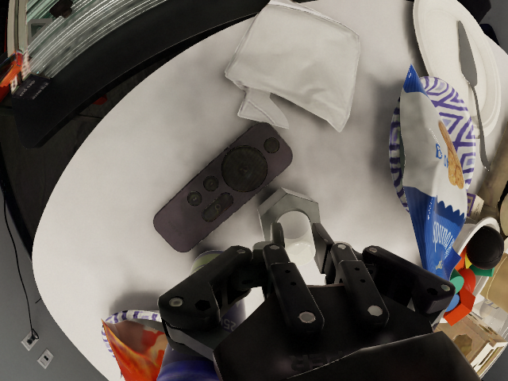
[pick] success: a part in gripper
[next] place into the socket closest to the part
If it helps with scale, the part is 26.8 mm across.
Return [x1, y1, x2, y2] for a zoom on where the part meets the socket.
[240, 190, 340, 290]
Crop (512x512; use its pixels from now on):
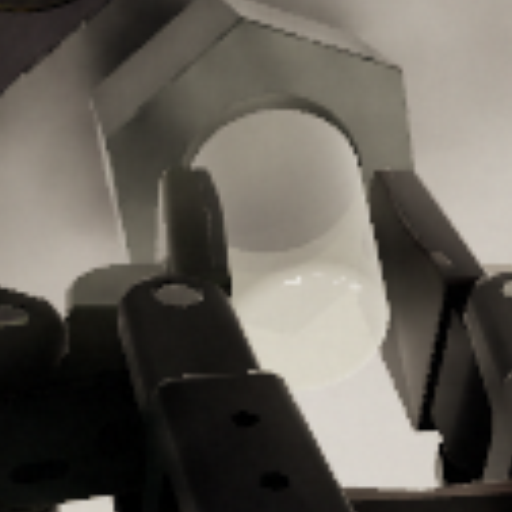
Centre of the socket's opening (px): (270, 186)
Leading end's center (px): (273, 184)
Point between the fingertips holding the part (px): (283, 228)
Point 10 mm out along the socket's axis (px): (286, 208)
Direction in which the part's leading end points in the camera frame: [0.02, -0.42, 0.91]
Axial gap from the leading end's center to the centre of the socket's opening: 6.2 mm
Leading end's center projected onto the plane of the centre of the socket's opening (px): (264, 171)
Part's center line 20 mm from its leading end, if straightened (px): (307, 232)
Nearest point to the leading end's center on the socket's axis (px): (280, 200)
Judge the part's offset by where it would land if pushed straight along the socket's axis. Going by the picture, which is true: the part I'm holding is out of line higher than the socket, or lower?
higher
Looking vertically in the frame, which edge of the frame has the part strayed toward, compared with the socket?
The top edge
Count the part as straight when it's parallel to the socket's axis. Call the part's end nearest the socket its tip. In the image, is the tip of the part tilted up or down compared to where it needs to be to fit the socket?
up
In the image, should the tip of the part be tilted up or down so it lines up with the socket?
down
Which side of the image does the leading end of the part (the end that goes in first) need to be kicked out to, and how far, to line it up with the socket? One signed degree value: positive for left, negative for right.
5°
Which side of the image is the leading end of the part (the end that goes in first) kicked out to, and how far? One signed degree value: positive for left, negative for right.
-5°
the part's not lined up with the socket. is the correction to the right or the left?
to the right
